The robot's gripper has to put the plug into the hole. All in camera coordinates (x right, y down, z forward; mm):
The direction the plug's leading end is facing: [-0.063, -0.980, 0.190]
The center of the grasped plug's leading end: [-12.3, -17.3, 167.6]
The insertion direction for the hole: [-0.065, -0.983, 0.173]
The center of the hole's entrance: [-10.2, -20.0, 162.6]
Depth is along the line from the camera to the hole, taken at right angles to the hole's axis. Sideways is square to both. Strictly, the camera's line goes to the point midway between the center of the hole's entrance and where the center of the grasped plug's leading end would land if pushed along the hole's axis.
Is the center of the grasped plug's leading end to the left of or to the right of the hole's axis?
Left

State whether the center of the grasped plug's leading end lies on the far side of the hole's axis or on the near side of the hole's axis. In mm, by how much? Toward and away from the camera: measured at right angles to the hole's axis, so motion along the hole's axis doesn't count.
5.5 mm to the far side

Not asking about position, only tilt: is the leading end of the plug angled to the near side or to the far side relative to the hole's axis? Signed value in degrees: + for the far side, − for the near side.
+1
